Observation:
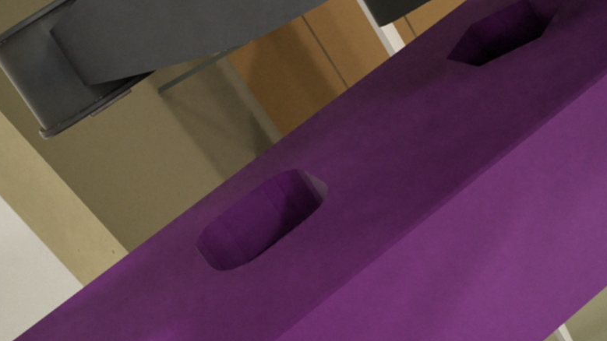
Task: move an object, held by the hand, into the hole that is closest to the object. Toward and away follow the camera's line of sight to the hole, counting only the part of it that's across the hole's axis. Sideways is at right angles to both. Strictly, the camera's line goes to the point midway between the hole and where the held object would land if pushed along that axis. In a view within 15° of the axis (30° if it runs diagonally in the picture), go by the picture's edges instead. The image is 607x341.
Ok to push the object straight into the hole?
Not yet. Swing the object's tail end 10 degrees toward the camera, pivoting on its leading end. Shift the object 11.6 mm right and 5.2 mm toward the camera. Then slide it straight in.
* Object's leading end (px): [106, 103]
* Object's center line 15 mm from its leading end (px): [61, 36]
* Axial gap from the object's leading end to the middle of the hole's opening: 35.6 mm
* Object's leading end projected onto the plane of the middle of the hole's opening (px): [207, 242]
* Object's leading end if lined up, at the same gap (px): [162, 74]
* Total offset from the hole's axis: 12.7 mm
